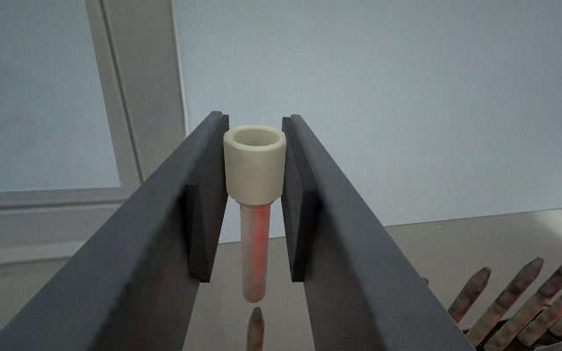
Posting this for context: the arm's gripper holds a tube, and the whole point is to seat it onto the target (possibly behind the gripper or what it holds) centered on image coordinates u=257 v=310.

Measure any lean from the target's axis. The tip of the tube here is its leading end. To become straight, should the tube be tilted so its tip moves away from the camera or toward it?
It should be tilted so its tip moves toward the camera.

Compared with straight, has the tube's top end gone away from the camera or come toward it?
Toward

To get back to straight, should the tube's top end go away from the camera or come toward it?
Away

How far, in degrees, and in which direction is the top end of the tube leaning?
1.5° to the left

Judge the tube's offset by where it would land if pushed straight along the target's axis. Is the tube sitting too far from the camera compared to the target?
Yes

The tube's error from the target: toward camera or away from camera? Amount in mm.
Away from camera, 9.1 mm.

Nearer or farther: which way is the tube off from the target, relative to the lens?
Farther

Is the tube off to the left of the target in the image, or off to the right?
It's off to the left.
